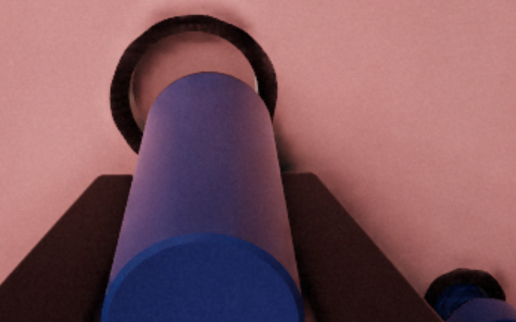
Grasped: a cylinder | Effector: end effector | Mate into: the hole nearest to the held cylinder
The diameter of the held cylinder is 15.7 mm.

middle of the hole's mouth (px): (194, 96)
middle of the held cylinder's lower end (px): (209, 131)
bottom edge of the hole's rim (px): (195, 159)
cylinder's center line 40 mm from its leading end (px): (205, 274)
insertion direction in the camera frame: [-0.11, -0.23, 0.97]

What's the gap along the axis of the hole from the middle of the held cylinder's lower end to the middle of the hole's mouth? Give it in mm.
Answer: Unclear when looking along the axis: about 0 to 10 mm. A look from the side would settle it.
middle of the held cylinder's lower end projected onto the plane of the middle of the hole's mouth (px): (208, 119)

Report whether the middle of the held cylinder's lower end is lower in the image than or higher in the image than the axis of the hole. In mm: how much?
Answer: lower, 3.2 mm

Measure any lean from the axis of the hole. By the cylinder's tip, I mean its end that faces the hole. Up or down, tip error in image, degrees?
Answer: Up 7°

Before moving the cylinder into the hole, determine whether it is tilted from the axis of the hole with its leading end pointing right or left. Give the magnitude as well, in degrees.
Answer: right, 1°
